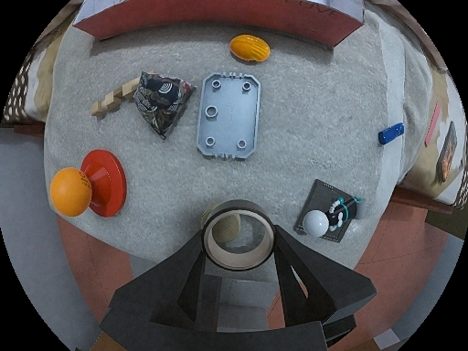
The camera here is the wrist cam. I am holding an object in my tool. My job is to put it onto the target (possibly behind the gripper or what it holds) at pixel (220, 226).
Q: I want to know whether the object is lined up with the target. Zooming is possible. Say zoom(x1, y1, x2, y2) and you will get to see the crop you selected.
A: zoom(170, 140, 300, 270)
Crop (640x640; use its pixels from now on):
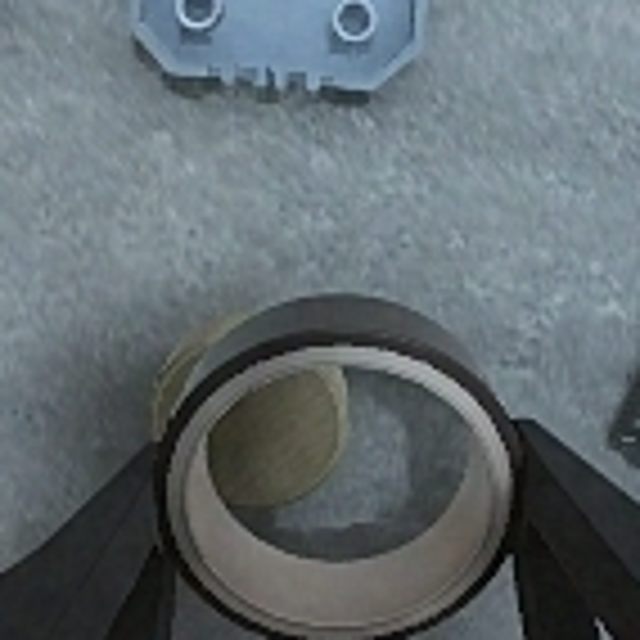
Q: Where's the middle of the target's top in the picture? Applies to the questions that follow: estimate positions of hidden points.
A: x=247, y=427
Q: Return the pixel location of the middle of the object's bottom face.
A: x=337, y=451
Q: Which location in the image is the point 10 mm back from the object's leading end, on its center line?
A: x=339, y=483
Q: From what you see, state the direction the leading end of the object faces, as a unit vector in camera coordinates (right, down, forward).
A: [0.01, -0.11, 0.99]
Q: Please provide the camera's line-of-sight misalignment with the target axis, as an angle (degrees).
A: 25.9
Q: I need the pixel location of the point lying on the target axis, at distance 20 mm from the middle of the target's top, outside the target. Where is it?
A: x=235, y=489
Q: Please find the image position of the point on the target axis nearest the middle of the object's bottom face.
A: x=242, y=454
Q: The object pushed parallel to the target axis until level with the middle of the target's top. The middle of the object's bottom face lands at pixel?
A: x=336, y=424
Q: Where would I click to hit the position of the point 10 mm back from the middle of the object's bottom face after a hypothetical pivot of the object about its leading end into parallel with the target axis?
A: x=339, y=484
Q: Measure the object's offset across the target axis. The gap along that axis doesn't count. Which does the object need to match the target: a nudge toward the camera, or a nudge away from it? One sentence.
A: It needs a nudge away from the camera.
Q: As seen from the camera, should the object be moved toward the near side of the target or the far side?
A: far
